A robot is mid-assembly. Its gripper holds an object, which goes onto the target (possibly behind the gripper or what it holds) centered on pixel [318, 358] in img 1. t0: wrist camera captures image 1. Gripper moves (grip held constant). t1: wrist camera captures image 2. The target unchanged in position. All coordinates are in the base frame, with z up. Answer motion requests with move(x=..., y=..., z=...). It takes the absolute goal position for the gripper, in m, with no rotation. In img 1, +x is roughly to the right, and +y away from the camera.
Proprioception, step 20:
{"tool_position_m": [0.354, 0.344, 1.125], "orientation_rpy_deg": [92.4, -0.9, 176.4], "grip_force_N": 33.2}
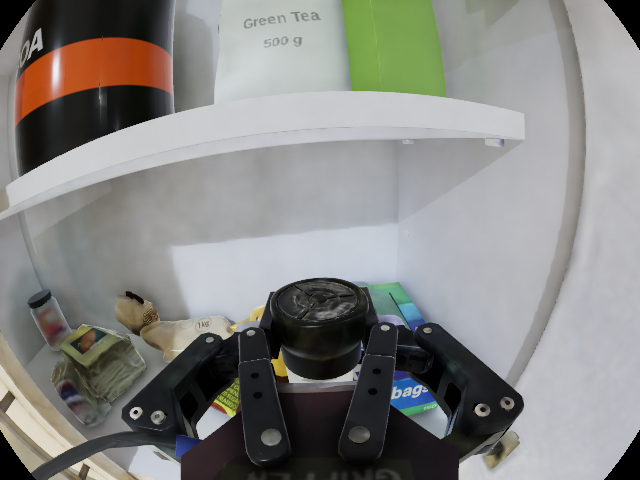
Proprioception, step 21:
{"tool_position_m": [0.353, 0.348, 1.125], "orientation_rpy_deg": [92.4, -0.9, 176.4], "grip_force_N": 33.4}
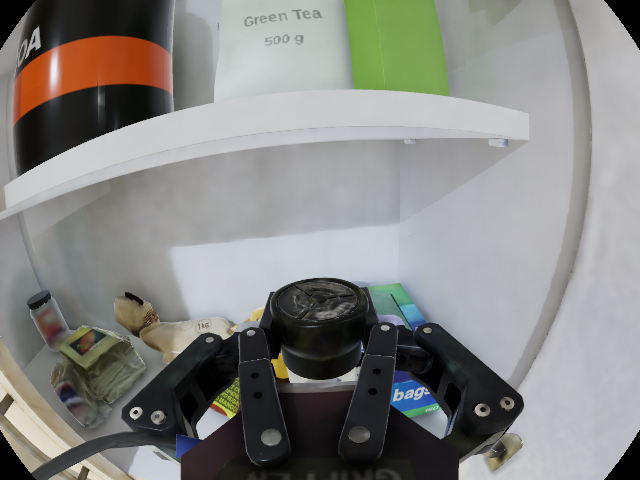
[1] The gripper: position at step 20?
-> [0.354, 0.344, 1.125]
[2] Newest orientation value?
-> [92.4, -0.9, 176.4]
